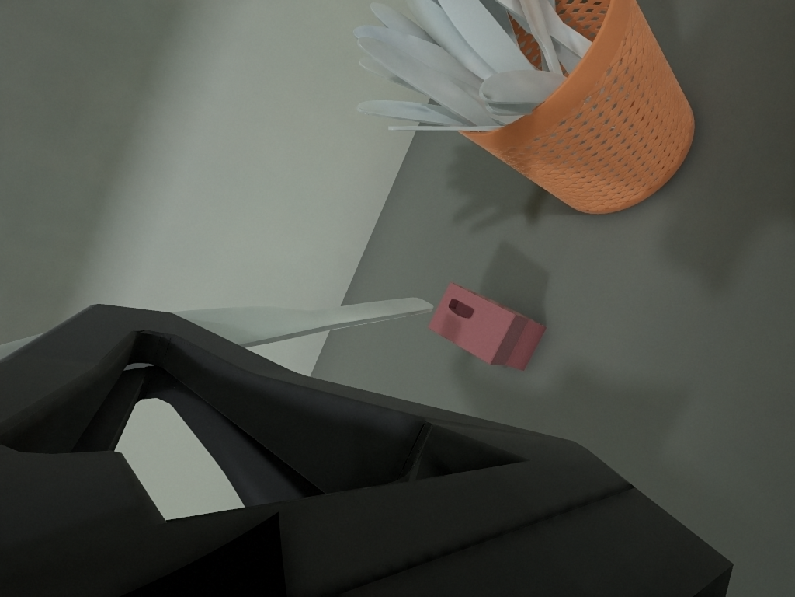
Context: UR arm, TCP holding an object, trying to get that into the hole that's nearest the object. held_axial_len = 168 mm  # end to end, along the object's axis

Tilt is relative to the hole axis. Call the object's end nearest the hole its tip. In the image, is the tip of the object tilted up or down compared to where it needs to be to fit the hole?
up

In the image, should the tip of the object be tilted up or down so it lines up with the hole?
down

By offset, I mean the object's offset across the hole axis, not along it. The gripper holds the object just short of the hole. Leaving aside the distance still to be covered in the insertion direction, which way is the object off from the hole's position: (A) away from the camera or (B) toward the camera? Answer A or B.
B

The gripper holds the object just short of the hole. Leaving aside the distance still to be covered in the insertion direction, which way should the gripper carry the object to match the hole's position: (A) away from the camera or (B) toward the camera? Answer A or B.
A

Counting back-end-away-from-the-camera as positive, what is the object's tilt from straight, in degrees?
-10 degrees

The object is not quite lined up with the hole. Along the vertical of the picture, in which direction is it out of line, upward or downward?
Downward

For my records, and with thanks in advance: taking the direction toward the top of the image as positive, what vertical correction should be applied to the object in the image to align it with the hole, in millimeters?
+2.3 mm
